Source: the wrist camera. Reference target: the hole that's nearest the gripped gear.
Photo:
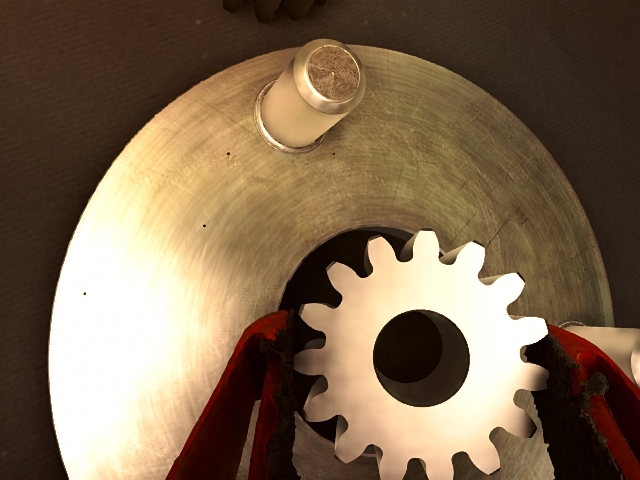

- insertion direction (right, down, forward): [-0.34, 0.11, 0.93]
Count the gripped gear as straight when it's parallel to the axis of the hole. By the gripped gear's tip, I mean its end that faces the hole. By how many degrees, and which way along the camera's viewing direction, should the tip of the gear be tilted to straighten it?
23° toward the camera
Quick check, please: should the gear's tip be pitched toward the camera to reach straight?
Yes
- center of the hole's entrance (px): (383, 337)
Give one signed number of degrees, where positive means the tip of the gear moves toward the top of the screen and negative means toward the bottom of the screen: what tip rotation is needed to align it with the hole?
-3
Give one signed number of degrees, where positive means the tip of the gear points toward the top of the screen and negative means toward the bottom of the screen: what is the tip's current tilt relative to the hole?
3
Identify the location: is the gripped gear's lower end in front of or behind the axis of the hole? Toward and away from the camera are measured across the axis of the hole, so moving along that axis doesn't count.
in front
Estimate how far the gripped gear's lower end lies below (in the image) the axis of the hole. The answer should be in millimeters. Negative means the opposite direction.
1.1
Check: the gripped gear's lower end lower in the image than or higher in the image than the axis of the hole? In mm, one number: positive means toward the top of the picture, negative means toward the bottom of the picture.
-1.1
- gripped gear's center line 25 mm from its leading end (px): (421, 357)
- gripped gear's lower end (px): (405, 345)
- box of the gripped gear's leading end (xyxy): [303, 244, 509, 451]
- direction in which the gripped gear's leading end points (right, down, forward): [0.05, 0.11, 0.99]
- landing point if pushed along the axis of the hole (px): (380, 342)
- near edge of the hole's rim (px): (275, 324)
